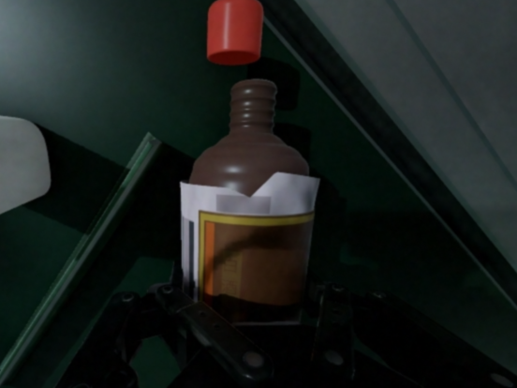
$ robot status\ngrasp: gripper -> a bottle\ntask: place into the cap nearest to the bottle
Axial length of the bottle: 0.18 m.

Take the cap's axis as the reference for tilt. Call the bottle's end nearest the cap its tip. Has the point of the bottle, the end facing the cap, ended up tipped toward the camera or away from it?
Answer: Away from it
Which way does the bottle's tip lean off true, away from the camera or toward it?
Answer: Away
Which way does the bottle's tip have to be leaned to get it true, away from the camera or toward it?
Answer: Toward
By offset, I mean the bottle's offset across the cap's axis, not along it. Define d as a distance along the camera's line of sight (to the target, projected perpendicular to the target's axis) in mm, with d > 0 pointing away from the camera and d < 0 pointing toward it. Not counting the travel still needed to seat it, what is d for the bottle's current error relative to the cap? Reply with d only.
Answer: -4.2
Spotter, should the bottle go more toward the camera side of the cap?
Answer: No
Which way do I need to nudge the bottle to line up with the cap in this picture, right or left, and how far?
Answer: Left, 11.5 mm
